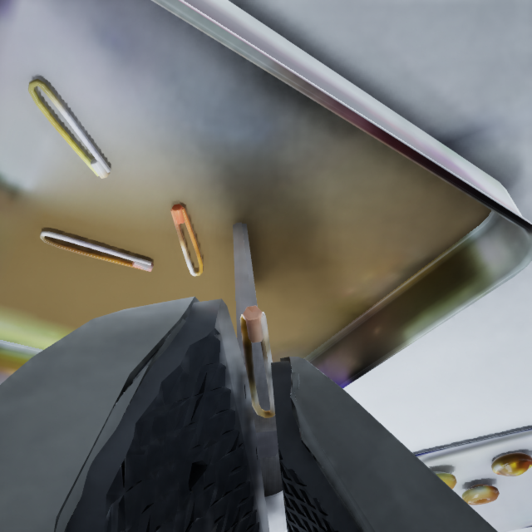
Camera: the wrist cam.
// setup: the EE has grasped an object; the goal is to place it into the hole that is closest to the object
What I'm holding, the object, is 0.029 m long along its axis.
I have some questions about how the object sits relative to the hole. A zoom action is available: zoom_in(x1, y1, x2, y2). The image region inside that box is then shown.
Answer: zoom_in(170, 320, 350, 500)
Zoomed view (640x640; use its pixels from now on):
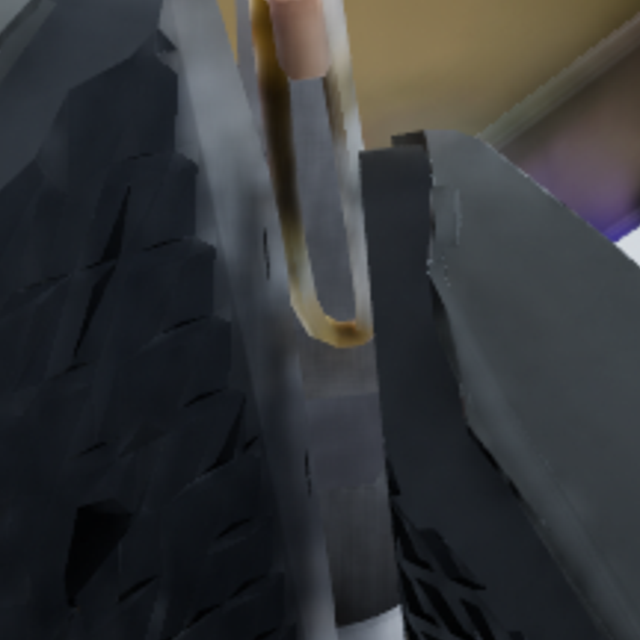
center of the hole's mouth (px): (313, 444)
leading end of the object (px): (346, 341)
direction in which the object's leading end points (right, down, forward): [0.06, 0.65, 0.76]
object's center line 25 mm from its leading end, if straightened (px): (310, 40)
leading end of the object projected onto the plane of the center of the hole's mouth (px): (347, 351)
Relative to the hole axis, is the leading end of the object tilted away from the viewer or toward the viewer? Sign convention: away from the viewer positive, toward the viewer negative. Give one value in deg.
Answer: 0
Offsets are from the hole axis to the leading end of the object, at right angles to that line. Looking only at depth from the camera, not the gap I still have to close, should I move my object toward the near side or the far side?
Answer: Toward the near side.
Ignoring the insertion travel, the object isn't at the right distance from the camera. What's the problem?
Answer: It's too far from the camera.
